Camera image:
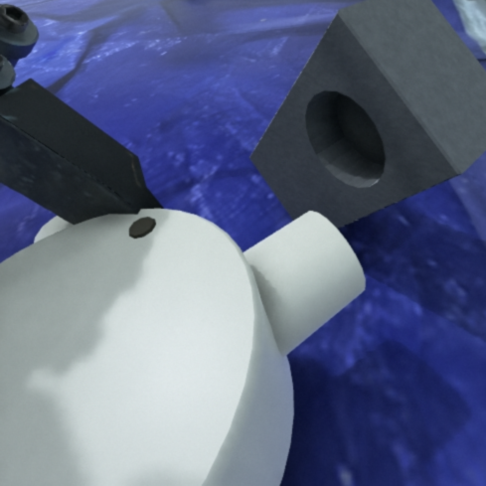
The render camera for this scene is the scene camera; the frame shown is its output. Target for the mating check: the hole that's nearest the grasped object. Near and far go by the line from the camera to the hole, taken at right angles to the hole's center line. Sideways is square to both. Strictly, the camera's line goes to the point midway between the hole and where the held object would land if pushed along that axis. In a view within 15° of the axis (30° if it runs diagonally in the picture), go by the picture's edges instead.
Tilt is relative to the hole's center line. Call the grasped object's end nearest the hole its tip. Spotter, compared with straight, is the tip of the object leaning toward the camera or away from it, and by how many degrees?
Toward the camera, 8.8°

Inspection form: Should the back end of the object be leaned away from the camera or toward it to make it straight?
The back end should be leaned 8.8° toward the camera.

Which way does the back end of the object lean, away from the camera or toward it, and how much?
Away from the camera, 8.8 degrees.

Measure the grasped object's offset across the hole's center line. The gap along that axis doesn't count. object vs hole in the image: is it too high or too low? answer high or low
low
